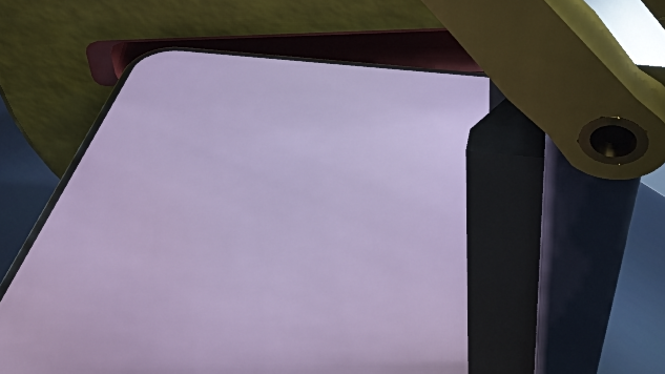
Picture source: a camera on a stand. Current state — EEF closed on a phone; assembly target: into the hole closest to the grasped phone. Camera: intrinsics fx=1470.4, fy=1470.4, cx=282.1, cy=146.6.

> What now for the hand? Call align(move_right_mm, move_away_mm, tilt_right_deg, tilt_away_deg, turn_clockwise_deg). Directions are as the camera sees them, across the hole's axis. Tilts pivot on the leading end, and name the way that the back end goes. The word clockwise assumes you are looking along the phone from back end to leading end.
align(-4.5, 1.7, 9, 4, -3)
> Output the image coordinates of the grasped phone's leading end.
[333, 74]
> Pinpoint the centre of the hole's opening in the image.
[311, 56]
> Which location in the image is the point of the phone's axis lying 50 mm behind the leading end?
[267, 251]
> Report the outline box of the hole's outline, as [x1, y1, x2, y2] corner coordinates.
[113, 29, 516, 82]
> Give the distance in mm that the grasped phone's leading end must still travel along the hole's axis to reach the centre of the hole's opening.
6.6 mm
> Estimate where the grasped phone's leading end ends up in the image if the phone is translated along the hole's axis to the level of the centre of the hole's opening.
[335, 52]
